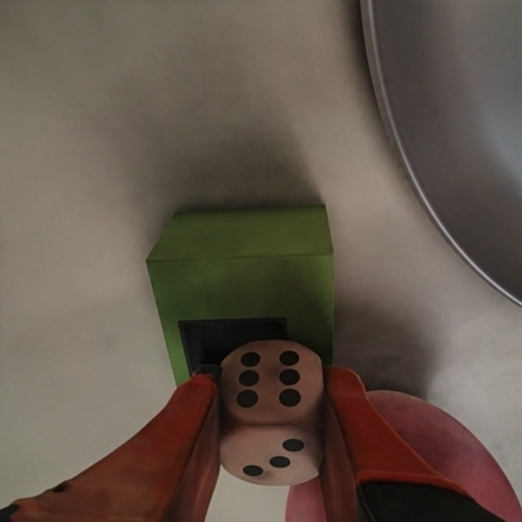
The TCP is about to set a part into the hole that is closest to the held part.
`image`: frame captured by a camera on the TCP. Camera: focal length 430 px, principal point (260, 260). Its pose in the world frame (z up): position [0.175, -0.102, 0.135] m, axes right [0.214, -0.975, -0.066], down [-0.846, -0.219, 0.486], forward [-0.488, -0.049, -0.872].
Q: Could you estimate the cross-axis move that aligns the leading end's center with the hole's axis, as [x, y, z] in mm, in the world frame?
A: [-2.4, 11.3, 0.0]

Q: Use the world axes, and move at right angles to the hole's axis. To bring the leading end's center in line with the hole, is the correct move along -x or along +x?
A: -x

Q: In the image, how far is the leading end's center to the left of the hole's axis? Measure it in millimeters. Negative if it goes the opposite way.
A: -11.5

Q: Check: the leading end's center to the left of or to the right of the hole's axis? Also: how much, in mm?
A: 11.5 mm right

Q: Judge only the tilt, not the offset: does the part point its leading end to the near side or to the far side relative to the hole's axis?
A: near side

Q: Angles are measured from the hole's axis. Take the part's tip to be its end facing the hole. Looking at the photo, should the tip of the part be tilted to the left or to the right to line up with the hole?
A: To the right.

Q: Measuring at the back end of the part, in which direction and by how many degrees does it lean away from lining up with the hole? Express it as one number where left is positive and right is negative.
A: -2°

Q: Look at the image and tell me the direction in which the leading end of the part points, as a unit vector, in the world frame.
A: [0.11, 0.05, -0.99]

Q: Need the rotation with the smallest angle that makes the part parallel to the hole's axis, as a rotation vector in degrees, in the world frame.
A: [-3, 6, 0]
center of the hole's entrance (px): (237, 362)
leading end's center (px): (274, 372)
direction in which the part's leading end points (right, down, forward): [0.04, -0.58, 0.81]
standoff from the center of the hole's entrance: 3.4 mm
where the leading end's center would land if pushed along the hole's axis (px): (274, 364)
